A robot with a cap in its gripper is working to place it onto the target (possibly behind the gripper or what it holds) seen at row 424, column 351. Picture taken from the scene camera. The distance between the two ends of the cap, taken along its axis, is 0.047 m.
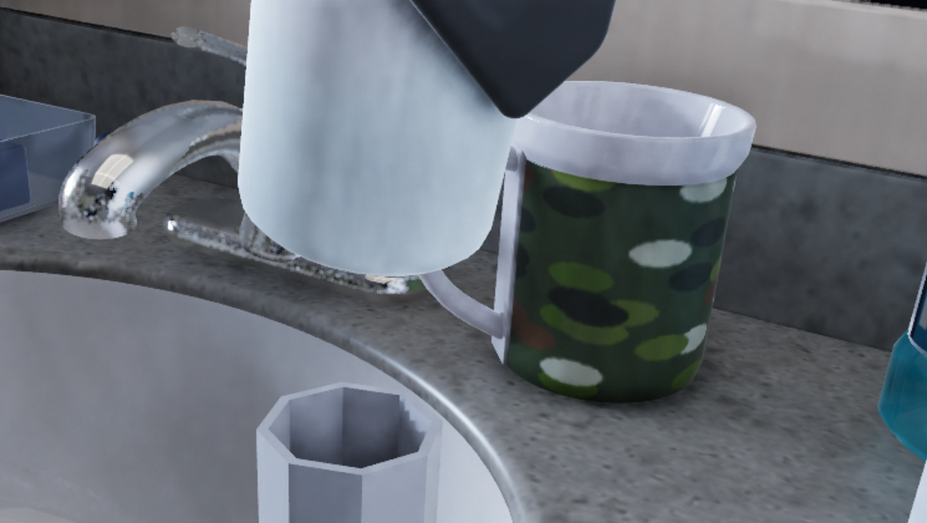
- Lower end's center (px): (365, 214)
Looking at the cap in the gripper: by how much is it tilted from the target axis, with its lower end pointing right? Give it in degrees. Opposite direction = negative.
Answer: -7
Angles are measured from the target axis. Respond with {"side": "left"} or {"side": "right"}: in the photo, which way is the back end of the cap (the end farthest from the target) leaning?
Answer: {"side": "right"}
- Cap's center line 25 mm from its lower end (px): (397, 7)
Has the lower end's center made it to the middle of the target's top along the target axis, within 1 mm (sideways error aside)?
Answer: No
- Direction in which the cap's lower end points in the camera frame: [-0.20, 0.79, 0.58]
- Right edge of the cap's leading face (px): (485, 231)
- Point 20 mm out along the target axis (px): (354, 285)
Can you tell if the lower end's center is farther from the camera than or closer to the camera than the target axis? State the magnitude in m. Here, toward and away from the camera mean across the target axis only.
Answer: Closer, 0.002 m
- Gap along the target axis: 0.030 m
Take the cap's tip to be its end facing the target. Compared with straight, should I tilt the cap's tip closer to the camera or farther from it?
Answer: Closer to the camera.
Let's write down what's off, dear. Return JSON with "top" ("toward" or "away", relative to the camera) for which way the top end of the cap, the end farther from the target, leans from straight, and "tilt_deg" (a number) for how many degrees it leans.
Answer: {"top": "toward", "tilt_deg": 10}
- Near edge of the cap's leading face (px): (361, 281)
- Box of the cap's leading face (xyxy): [238, 157, 485, 283]
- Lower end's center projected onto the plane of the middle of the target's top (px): (360, 434)
